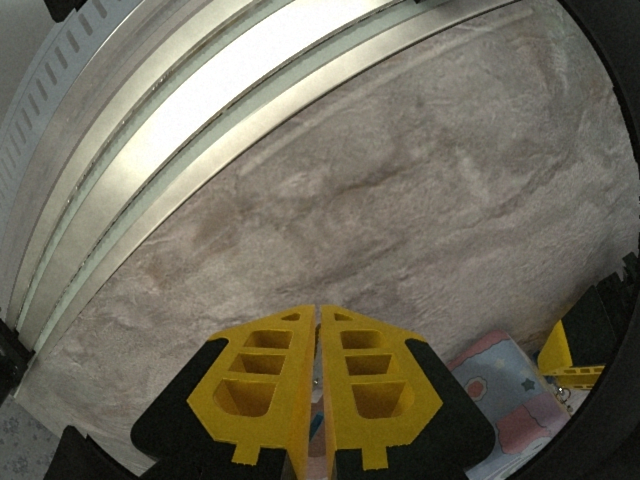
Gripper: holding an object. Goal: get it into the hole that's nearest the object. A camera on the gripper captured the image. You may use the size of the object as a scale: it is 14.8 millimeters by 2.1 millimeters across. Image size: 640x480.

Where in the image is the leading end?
(312, 389)
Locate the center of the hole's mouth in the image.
(312, 428)
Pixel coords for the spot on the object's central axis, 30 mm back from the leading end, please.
(320, 327)
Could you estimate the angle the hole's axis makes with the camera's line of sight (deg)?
27°
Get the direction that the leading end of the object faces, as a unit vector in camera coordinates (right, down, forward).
[-0.10, 0.98, 0.18]
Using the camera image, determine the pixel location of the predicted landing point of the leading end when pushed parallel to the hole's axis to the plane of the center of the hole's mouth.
(314, 418)
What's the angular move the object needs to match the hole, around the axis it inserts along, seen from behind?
6 degrees counterclockwise
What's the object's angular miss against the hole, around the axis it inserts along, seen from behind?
6 degrees clockwise
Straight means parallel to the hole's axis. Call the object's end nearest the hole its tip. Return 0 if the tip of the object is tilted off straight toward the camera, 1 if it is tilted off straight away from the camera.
0
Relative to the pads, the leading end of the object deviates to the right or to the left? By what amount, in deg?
Left, 6°
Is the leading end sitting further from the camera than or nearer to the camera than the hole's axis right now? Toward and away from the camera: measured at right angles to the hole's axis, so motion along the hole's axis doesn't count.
Further
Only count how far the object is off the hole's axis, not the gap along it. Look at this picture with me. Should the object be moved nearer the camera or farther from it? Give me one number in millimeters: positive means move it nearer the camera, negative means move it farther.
+5.7 mm
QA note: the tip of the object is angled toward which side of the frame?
Left
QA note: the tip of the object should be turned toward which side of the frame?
Right
